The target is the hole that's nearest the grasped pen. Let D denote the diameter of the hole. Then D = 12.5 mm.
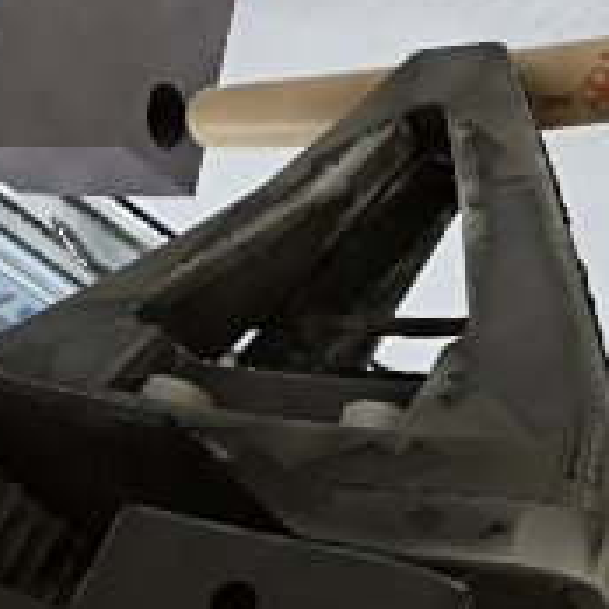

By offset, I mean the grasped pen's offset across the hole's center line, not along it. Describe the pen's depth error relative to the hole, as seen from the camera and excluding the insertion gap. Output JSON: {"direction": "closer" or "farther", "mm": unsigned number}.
{"direction": "closer", "mm": 8.8}
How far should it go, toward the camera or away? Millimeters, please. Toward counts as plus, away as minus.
-8.8 mm
